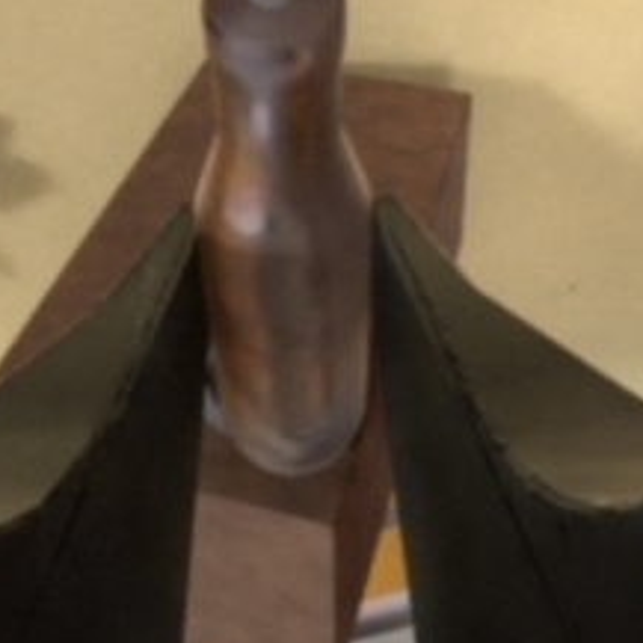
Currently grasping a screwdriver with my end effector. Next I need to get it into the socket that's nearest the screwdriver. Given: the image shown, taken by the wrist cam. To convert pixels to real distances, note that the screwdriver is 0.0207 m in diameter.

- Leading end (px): (293, 418)
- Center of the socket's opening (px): (275, 372)
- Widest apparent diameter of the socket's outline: 137 px
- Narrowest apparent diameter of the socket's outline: 109 px
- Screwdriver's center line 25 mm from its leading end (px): (289, 324)
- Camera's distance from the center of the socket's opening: 19.4 cm
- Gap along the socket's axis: 4.9 mm
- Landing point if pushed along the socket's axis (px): (294, 440)
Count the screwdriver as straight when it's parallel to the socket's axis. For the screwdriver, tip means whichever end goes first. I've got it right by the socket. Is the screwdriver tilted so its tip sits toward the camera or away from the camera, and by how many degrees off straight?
Tip away from the camera, 11°
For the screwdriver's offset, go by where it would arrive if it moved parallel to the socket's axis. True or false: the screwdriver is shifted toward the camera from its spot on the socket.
True
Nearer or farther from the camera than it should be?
nearer
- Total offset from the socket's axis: 12.8 mm
